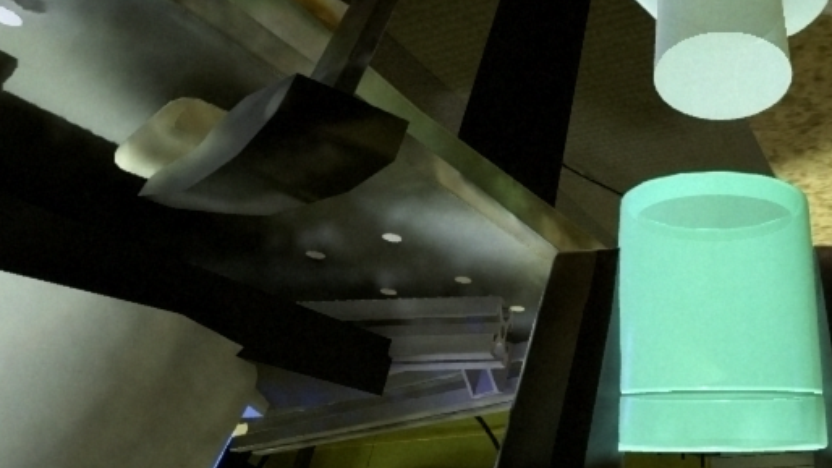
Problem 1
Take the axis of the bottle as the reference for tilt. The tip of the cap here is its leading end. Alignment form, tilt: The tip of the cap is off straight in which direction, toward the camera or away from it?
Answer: The tip is off straight by 10° toward the camera.
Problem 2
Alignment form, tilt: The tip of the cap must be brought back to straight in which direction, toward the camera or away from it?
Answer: The tip must be brought back 10° away from the camera.
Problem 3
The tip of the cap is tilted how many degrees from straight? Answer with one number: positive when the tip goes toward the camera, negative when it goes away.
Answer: +10°
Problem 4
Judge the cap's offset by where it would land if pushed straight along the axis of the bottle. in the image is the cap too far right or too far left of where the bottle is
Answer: too far left
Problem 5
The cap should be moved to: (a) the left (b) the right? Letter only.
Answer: b
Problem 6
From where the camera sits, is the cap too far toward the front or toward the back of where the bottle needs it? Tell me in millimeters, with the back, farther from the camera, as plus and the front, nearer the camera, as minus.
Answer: +7 mm
